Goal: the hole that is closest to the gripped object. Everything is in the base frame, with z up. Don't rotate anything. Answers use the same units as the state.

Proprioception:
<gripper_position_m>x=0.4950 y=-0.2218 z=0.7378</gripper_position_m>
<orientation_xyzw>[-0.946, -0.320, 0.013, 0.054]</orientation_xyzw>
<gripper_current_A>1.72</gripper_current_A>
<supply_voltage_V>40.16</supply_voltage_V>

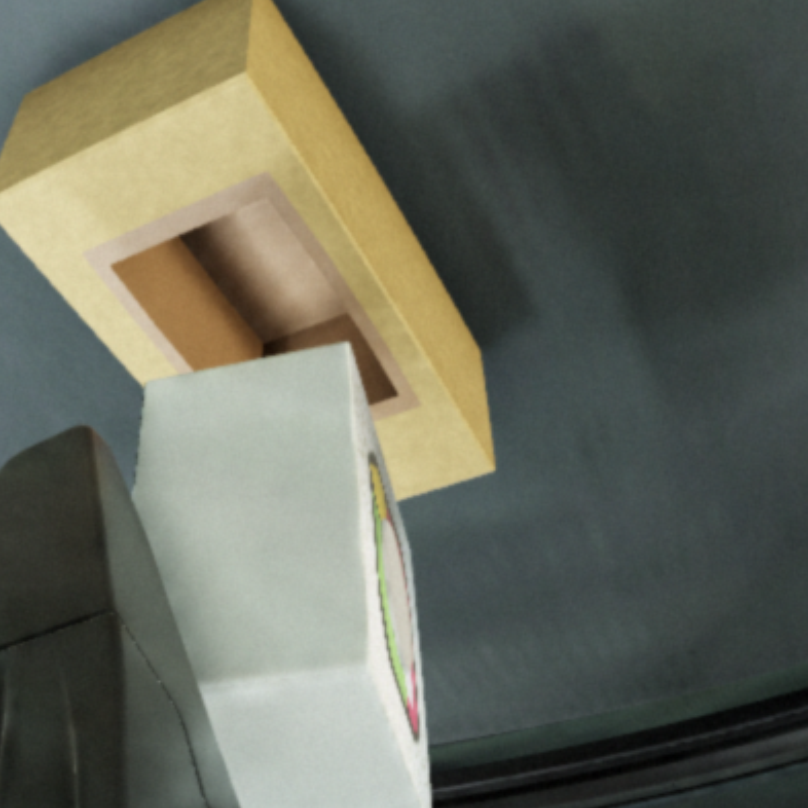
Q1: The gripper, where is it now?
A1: x=0.4950 y=-0.2218 z=0.7378
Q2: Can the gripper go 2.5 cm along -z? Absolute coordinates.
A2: x=0.4950 y=-0.2218 z=0.7128
